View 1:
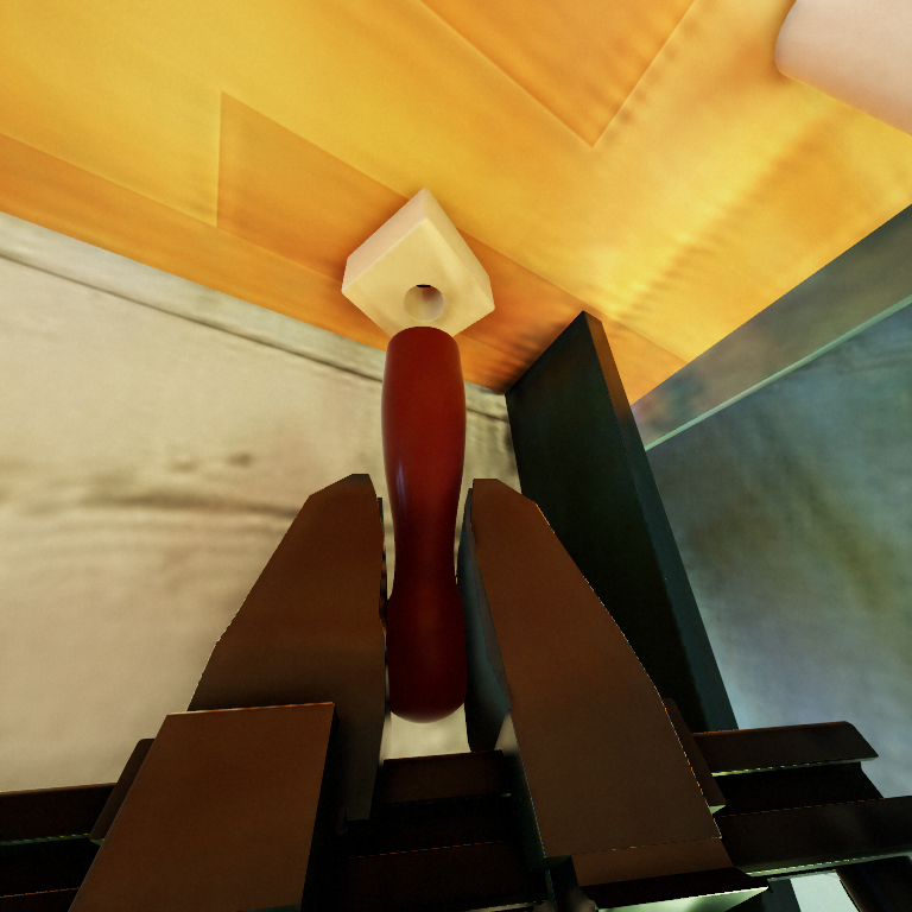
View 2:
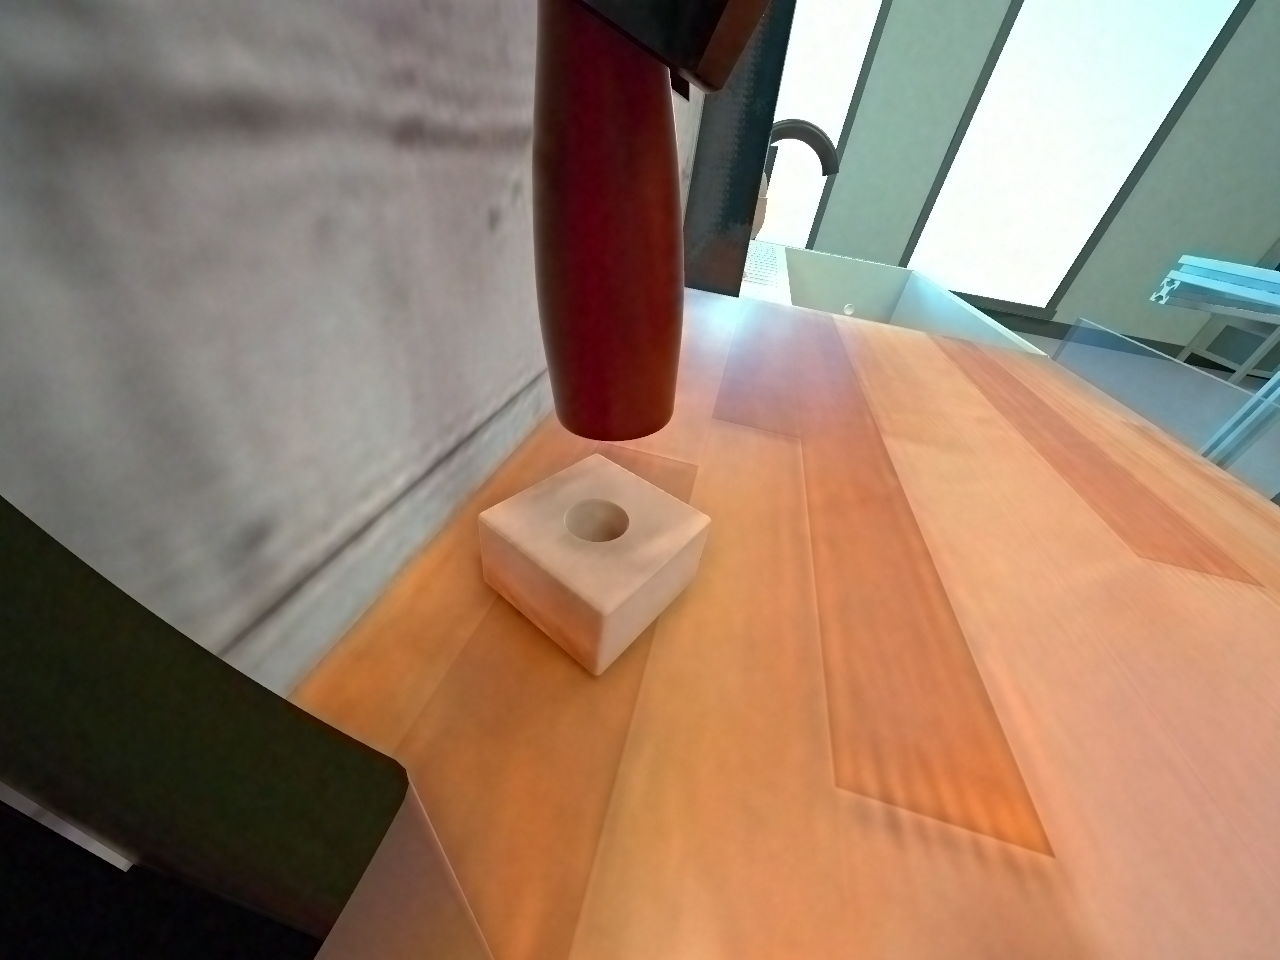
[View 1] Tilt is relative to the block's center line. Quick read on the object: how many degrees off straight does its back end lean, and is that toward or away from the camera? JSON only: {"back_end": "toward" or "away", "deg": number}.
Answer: {"back_end": "away", "deg": 8}

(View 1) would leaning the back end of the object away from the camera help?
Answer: no
